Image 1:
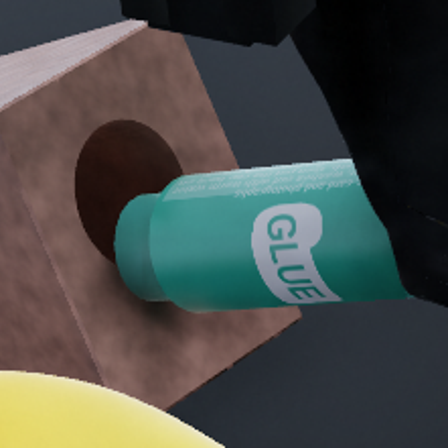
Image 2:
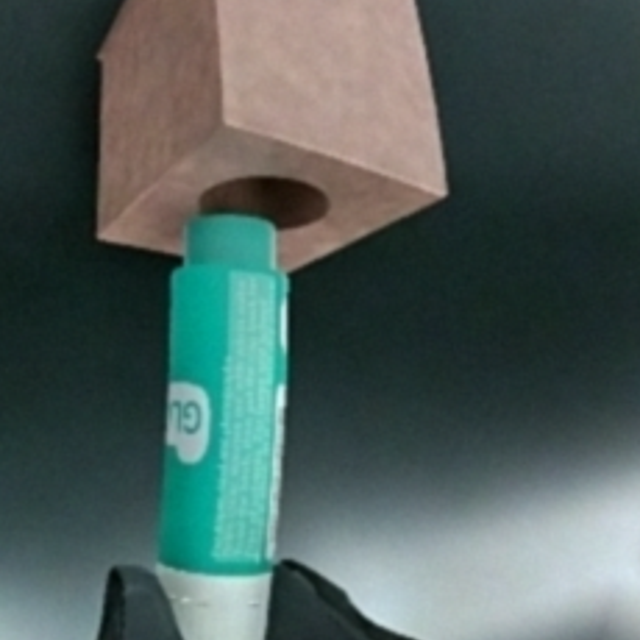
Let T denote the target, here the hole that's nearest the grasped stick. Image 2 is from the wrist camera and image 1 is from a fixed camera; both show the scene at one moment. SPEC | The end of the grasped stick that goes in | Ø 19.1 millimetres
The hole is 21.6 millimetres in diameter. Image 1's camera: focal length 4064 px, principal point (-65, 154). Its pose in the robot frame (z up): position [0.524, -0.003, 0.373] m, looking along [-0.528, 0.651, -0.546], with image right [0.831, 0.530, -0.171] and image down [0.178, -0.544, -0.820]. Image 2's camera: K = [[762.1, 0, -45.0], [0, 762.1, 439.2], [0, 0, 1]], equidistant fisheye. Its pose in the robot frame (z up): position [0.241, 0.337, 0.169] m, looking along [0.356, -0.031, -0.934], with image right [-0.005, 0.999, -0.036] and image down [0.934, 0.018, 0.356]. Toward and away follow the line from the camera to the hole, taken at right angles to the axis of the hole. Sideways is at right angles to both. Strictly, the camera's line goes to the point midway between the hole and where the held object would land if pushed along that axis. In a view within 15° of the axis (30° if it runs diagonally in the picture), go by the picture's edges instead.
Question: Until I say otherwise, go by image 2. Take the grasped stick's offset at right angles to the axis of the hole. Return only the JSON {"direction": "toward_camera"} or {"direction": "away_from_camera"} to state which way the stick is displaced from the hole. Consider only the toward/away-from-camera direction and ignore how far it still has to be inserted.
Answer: {"direction": "away_from_camera"}
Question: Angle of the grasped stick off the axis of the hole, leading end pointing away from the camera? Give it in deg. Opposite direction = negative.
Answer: -8
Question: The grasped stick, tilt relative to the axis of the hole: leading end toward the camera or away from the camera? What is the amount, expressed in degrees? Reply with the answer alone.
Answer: 8° toward
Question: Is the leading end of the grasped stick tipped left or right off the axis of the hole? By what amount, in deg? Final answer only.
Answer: 0°
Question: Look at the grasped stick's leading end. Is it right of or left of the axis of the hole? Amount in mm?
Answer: 6 mm left
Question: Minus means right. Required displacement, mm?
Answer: -6 mm
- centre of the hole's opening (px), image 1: (132, 195)
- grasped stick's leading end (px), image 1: (150, 247)
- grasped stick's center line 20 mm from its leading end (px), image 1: (259, 238)
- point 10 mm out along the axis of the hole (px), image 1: (180, 183)
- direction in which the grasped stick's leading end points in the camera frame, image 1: [-0.71, 0.08, 0.70]
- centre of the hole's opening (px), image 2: (264, 205)
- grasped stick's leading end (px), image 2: (229, 227)
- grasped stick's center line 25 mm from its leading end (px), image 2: (227, 377)
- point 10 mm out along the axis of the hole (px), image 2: (265, 264)
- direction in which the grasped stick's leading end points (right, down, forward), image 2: [0.05, -1.00, -0.04]
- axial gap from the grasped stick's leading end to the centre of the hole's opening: 2 mm
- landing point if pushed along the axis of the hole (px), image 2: (229, 217)
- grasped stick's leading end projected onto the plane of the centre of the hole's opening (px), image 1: (141, 249)
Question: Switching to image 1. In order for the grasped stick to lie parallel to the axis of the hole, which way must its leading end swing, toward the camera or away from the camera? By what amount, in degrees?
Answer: 5° away
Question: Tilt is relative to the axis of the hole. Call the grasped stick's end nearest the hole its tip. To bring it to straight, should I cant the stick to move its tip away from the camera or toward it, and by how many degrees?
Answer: Tip away from the camera, 5°
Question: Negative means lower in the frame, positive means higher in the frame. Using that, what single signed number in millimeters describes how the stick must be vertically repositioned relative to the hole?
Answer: +8 mm
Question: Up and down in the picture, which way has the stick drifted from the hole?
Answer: Down
